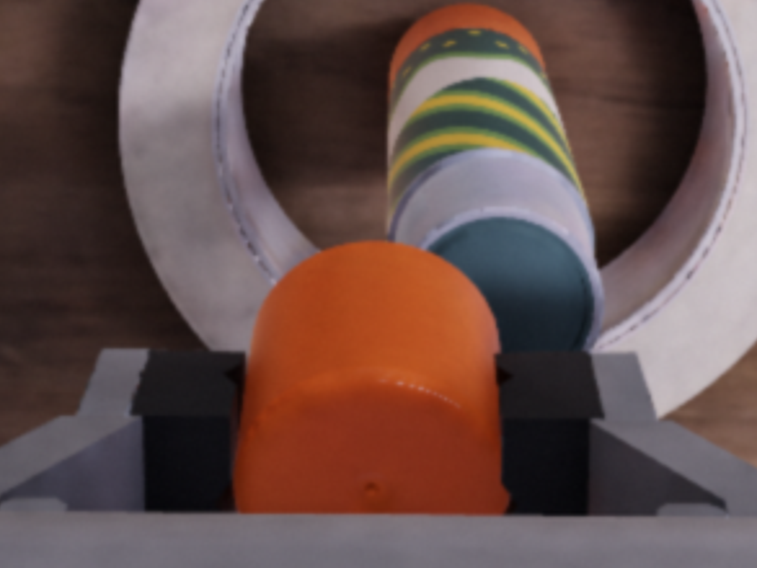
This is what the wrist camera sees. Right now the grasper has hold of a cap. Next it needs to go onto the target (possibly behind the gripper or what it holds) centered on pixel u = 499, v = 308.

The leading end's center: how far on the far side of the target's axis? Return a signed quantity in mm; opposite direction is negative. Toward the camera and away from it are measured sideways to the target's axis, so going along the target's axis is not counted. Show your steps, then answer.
Leading end at [375, 350], target at [499, 308]
Gap along the axis ≈ 15.5 mm
Pushed straight on, it lands at [376, 293]
Its miss has a component of 21.4 px nearer to the camera
Scale that way ≈ 8.15 px/mm
Offset = 21.4 / 8.15 = 2.6 mm
So: -2.6
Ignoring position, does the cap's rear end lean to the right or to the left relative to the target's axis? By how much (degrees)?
1° left
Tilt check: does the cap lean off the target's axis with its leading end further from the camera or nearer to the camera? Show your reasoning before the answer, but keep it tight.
If it were straight, the cap would be seen about 24° from end-on
It's seen about 33° from end-on
Its rear end leans 33 - 24 = 9° further from the camera, so its leading end points nearer to the camera
So: nearer
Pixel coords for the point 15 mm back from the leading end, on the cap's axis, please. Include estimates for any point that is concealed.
[373, 434]
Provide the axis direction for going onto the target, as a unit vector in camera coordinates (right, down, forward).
[0.01, -0.17, 0.99]
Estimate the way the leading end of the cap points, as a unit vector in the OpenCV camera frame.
[0.01, -0.31, 0.95]
